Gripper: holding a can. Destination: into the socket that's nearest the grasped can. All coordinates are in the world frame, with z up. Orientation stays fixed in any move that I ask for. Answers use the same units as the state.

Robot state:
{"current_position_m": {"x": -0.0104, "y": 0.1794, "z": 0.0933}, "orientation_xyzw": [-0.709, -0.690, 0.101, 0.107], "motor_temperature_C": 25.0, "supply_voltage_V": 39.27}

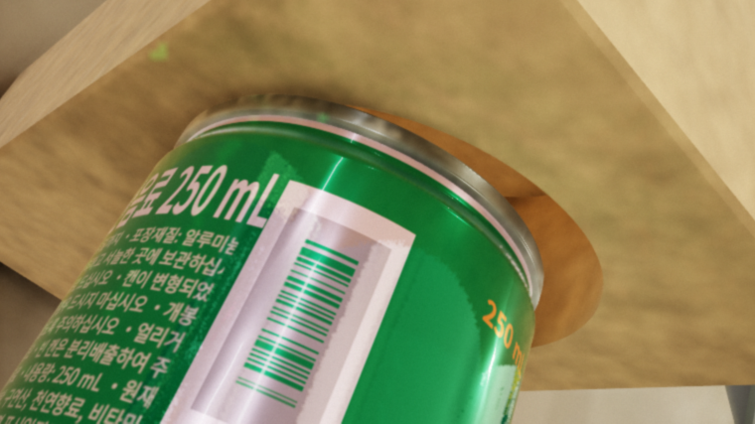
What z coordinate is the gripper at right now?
0.0933 m
